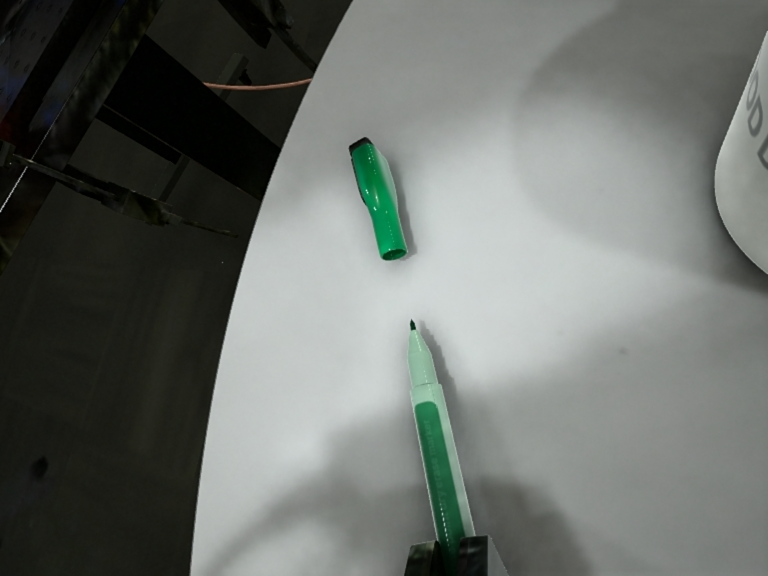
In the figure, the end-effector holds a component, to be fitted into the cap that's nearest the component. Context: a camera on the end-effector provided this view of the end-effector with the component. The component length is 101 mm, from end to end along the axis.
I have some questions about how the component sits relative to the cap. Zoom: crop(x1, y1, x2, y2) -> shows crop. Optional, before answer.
crop(290, 220, 500, 430)
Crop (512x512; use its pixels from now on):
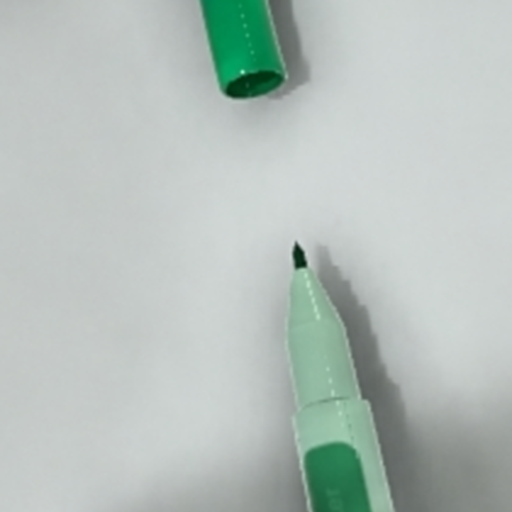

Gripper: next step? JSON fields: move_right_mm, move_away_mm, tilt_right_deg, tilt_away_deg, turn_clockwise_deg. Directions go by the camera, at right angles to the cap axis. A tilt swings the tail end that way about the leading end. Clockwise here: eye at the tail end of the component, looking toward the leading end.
{"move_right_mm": -0.2, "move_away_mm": -0.7, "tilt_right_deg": 3, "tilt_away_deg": 11, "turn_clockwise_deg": 0}

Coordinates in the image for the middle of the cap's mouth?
(253, 84)

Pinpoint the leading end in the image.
(295, 240)

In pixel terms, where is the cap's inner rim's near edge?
(250, 73)

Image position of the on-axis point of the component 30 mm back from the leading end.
(338, 449)

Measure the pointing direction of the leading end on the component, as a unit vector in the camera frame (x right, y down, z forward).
[-0.15, -0.86, 0.49]

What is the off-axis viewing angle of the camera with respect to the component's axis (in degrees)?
66°

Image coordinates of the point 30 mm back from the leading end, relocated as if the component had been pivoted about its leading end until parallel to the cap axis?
(350, 451)

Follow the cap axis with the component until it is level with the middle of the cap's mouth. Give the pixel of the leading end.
(255, 86)
